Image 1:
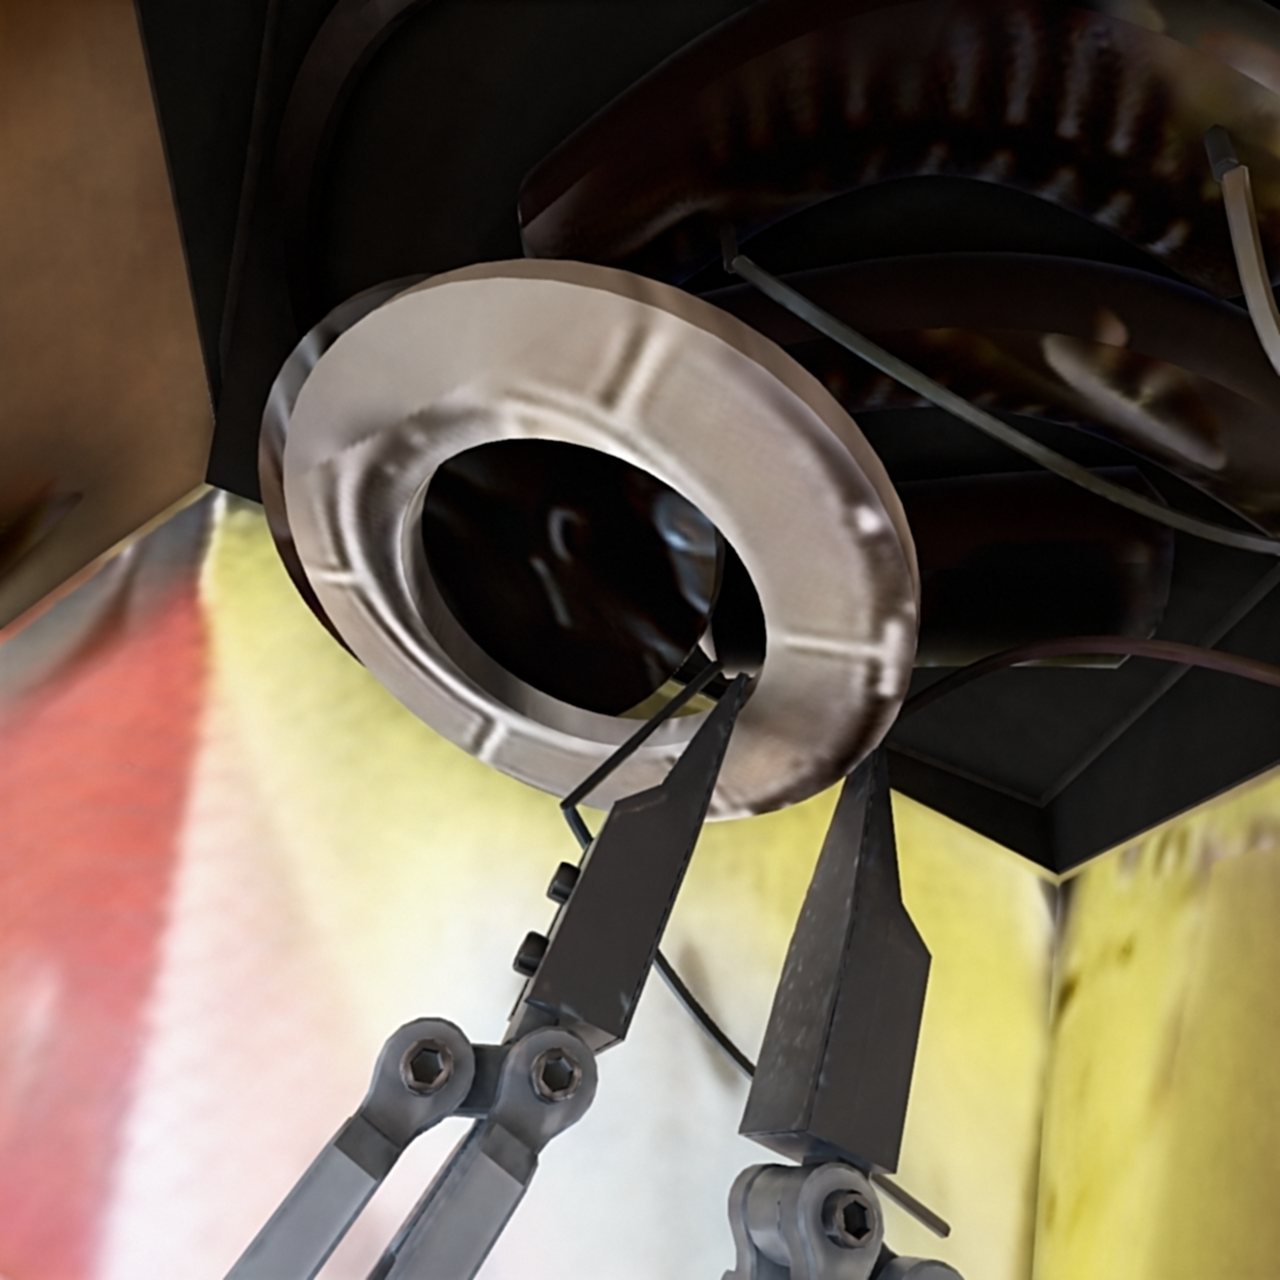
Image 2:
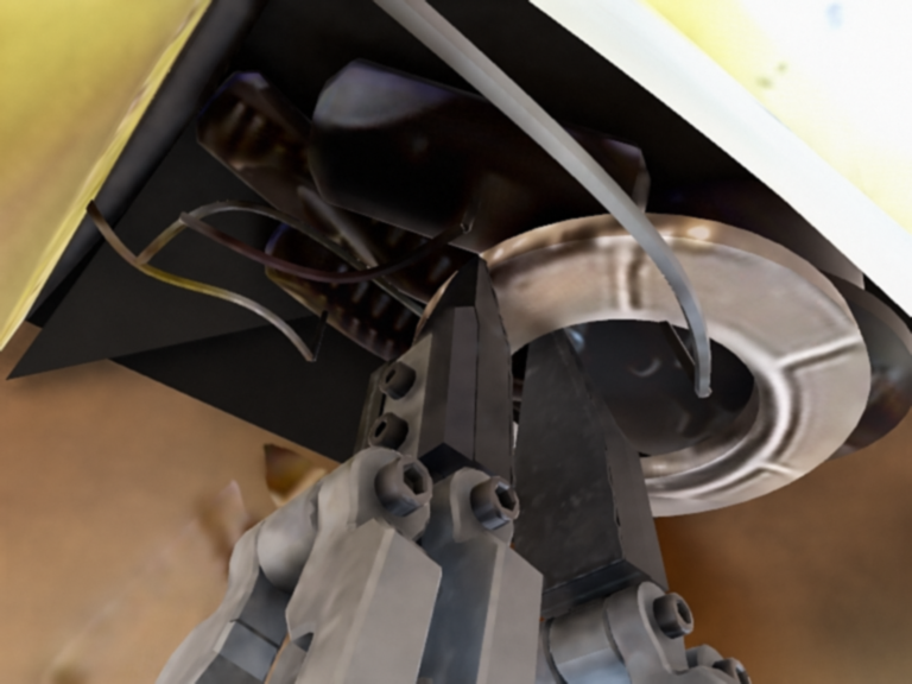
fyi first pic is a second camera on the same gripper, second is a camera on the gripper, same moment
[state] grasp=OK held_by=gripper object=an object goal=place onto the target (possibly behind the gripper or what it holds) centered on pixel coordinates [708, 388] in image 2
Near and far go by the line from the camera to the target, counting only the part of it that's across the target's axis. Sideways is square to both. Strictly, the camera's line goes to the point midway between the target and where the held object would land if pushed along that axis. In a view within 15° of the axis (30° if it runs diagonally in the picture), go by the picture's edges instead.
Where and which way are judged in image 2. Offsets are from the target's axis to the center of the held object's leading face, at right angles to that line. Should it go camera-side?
No.
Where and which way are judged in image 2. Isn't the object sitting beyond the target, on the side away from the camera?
No
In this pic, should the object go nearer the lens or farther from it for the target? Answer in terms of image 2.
Farther
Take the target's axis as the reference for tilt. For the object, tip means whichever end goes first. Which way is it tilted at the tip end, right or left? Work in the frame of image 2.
left
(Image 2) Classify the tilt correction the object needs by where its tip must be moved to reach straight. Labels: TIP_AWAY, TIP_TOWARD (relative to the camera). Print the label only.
TIP_TOWARD
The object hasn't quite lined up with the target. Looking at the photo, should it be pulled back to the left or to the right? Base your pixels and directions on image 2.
It should be pulled back to the right.
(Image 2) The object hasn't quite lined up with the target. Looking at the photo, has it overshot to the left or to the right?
It has overshot to the left.
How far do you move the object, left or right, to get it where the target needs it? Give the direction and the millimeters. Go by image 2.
21.7 mm right
